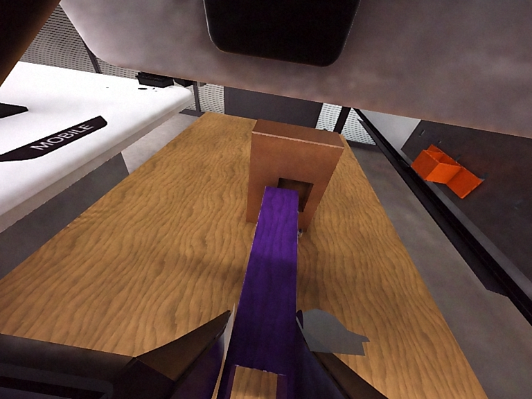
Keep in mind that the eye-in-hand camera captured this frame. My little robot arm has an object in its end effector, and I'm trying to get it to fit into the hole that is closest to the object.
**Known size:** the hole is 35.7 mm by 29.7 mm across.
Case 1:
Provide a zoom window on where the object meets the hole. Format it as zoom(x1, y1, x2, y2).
zoom(180, 150, 400, 370)
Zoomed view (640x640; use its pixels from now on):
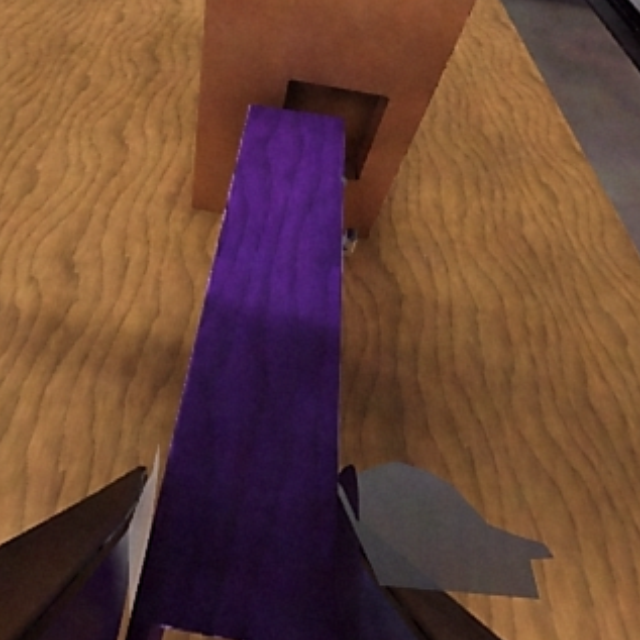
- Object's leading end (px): [290, 150]
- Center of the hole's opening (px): [325, 134]
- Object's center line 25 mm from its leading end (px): [282, 212]
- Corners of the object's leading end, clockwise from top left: [249, 102], [345, 116], [325, 193], [242, 180]
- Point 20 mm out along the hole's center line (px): [324, 179]
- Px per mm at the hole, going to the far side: 2.4
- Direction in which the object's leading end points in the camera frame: [0.14, -0.68, 0.72]
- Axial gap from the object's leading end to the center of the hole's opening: 4.5 mm
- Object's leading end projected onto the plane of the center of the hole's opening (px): [290, 141]
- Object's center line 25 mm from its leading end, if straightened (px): [284, 211]
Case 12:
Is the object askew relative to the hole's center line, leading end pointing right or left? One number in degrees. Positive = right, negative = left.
1
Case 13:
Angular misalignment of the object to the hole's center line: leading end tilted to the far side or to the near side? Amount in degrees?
2° to the near side
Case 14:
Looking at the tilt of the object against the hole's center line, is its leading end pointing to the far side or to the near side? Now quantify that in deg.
2° to the near side
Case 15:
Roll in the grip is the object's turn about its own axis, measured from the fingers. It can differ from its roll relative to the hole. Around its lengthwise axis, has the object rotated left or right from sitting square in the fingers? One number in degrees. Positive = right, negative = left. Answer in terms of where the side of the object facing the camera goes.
-3
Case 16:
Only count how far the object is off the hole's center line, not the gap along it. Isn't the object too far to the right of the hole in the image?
No
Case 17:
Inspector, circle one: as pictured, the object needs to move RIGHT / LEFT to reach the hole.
Right
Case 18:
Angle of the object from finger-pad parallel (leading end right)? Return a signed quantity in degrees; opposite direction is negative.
0
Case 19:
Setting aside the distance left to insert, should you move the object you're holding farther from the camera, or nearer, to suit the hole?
Nearer
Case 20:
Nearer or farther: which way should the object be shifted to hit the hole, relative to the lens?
Nearer
